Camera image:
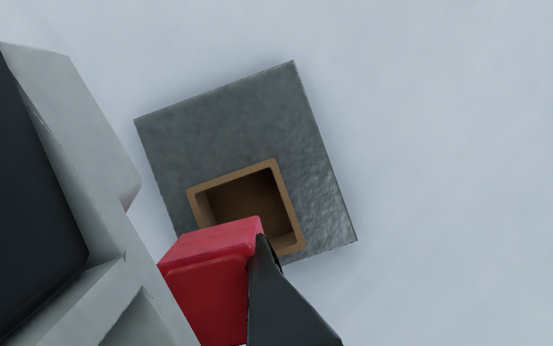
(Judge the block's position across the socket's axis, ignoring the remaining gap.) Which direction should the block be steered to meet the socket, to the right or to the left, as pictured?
It should be steered to the right.

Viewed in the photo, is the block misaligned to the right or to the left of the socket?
Left

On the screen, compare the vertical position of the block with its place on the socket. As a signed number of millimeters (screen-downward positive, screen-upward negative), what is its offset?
+12.9 mm

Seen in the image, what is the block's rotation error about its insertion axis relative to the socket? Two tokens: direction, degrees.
clockwise 4.8

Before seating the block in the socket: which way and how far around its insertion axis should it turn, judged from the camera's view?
counterclockwise 4.8°

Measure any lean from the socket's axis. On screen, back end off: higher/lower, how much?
Lower, 2.2°

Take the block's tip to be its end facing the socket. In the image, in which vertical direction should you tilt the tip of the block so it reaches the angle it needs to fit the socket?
Down

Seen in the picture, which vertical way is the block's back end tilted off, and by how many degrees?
Down, 2.2°
